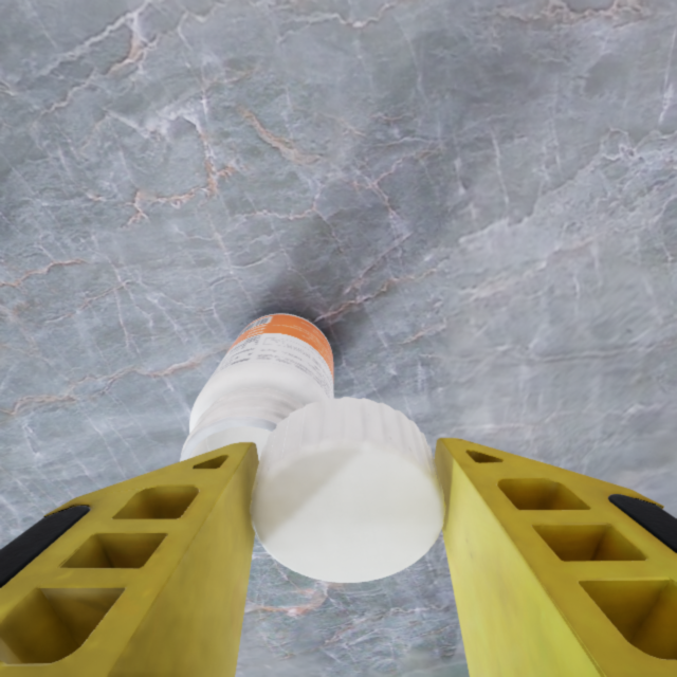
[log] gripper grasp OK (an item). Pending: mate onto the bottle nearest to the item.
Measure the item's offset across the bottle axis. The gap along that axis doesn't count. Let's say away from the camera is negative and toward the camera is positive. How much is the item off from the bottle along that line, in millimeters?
+8.7 mm
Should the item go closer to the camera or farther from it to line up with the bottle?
Farther
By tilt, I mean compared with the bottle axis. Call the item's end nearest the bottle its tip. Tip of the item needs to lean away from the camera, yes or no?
Yes
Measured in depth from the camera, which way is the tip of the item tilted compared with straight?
Toward the camera
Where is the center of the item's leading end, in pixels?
(346, 469)
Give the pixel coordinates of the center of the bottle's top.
(248, 479)
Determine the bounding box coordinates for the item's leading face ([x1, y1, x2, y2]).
[261, 397, 432, 531]
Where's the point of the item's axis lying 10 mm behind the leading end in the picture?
(347, 502)
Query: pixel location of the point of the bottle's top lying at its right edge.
(319, 487)
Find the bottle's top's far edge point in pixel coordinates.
(244, 534)
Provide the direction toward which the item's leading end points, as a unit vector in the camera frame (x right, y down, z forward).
[0.00, -0.41, 0.91]
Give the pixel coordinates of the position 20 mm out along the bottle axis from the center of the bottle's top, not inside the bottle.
(229, 544)
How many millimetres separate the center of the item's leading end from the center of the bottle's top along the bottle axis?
3.2 mm
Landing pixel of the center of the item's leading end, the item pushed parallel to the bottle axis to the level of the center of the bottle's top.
(345, 461)
